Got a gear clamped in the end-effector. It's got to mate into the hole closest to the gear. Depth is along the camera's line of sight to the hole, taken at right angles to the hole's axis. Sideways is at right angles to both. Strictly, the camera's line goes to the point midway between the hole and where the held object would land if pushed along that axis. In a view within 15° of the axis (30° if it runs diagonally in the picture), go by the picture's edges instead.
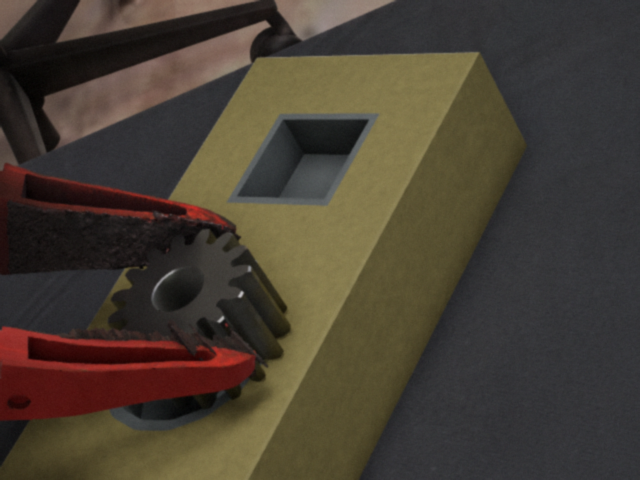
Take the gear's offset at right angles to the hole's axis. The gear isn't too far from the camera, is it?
No, it isn't.
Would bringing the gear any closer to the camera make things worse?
Yes
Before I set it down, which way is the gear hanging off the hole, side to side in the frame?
Right
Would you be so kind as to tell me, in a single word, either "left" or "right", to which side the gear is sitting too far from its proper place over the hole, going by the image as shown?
right
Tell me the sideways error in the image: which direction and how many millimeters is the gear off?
Right, 8 mm
